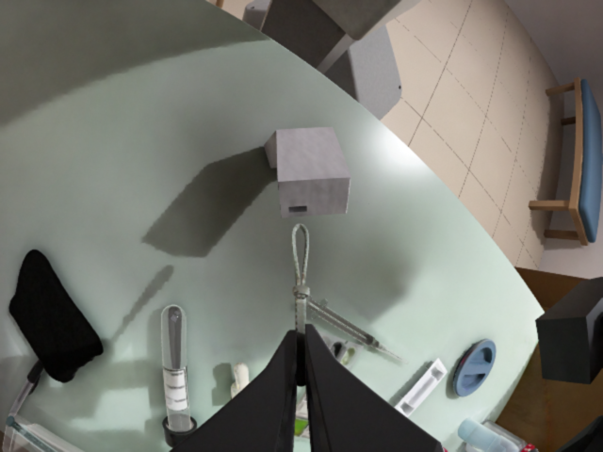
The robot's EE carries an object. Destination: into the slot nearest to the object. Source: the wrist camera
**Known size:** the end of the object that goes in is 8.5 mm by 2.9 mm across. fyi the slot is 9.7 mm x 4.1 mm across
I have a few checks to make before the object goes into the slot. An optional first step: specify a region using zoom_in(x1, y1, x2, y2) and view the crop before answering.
zoom_in(250, 180, 350, 280)
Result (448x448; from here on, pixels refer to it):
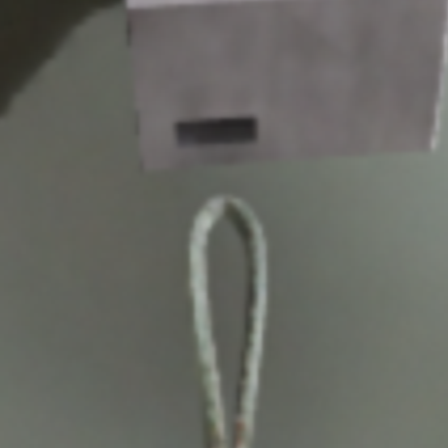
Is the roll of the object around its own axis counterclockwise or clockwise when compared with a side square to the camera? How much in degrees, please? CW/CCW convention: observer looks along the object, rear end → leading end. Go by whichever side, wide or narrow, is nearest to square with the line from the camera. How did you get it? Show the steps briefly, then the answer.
Across its leading end, its midline runs from (204, 203) to (247, 208)
Square to the camera, that would run from (203, 206) to (247, 205)
So it's rolled about 11° clockwise
Answer: clockwise, 11°
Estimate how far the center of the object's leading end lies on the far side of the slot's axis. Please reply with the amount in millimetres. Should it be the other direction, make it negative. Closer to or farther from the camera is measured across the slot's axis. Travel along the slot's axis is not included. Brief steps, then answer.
Leading end at (225, 205), slot at (216, 131)
Gap along the axis ≈ 7.4 mm
Pushed straight in, it lands at (221, 162)
Its miss has a component of 30.9 px away from the camera
Scale that way ≈ 5.96 px/mm
Offset = 30.9 / 5.96 = 5.2 mm
Answer: 5.2
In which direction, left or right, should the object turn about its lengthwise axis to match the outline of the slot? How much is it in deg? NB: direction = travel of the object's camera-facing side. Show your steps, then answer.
Across its leading end, its midline runs from (204, 203) to (247, 208)
Matched to the slot, that would run from (203, 206) to (247, 205)
So it's rolled about 12° right
Answer: left, 12°
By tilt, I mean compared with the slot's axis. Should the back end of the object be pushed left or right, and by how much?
Right, 4°
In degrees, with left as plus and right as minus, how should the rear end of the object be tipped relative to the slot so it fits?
-4°
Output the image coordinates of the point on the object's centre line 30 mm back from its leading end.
(227, 416)
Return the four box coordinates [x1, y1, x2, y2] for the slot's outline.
[174, 116, 256, 147]
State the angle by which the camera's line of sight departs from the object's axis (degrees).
46°
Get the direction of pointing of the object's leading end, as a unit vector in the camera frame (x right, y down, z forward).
[-0.01, -0.72, 0.69]
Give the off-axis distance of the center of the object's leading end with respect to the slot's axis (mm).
5.2 mm
